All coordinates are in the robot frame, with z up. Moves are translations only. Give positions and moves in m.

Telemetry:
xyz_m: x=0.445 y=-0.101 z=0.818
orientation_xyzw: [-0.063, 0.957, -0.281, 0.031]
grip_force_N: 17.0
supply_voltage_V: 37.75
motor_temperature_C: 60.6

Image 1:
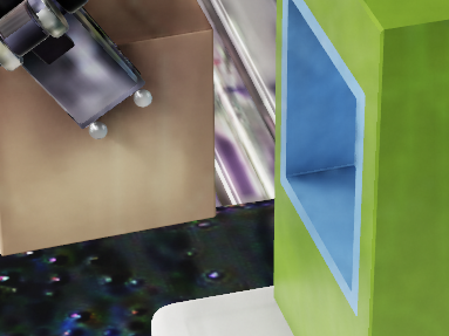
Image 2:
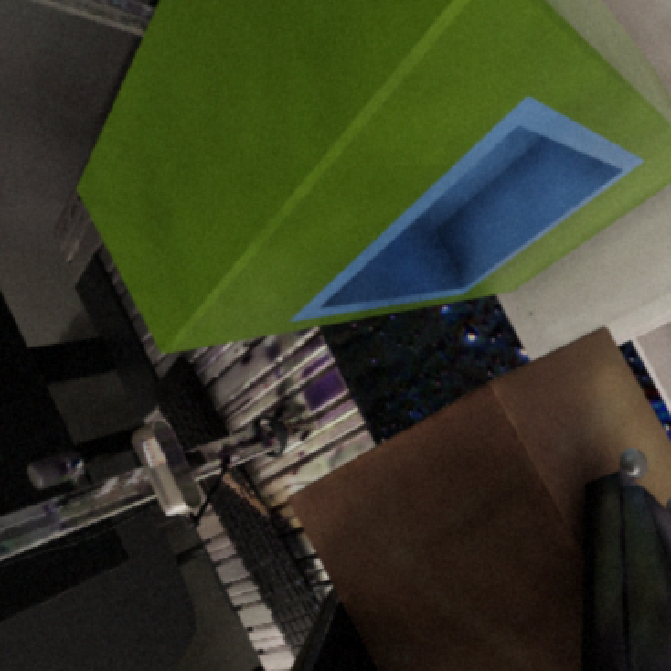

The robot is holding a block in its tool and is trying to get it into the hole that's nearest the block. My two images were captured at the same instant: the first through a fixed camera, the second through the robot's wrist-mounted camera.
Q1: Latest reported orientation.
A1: [-0.063, 0.957, -0.281, 0.031]
